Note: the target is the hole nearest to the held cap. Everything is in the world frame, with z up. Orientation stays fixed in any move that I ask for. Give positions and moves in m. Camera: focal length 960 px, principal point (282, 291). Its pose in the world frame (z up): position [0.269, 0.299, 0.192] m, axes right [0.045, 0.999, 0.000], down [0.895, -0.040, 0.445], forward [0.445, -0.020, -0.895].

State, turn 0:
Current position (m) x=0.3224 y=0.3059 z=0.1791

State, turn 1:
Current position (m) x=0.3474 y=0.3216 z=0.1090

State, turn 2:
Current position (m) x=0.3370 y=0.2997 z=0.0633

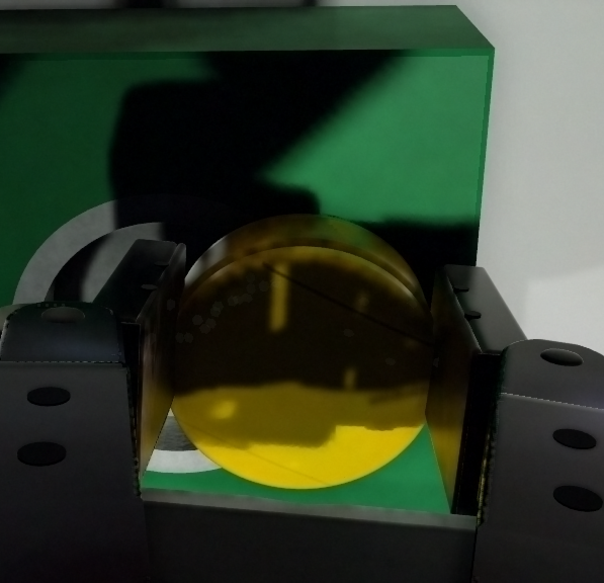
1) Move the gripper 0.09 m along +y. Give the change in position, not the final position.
x=0.0000 y=0.0900 z=0.0000
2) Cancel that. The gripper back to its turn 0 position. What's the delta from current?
x=-0.0146 y=0.0062 z=0.1158
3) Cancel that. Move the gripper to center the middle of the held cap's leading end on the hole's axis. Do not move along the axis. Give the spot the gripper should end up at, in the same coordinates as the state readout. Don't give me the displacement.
x=0.3386 y=0.2791 z=0.0633
